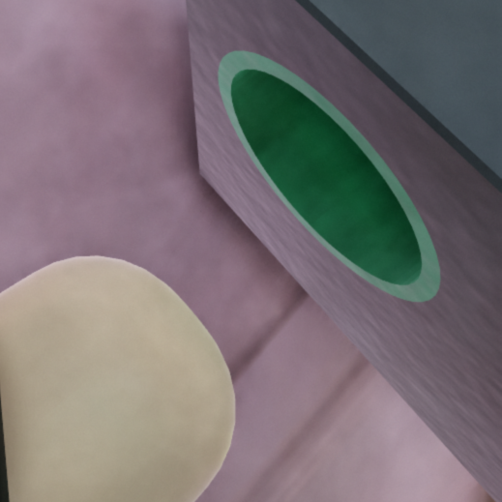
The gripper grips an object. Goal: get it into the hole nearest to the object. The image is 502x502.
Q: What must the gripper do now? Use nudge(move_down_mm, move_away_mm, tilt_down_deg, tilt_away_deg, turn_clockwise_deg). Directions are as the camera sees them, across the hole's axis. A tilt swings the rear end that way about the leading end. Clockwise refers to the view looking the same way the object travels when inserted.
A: nudge(-3.1, 1.9, -1, 1, 0)

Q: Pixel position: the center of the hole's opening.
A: (318, 179)

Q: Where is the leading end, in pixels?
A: (191, 315)

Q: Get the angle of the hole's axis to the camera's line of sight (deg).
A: 71.6°

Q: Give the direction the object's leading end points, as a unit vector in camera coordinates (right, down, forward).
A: [0.77, -0.62, 0.14]

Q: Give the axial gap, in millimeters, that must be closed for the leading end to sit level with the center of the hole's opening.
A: 24 mm

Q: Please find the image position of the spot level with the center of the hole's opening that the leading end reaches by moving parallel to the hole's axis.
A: (338, 195)

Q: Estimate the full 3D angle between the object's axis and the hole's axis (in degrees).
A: 1.5°
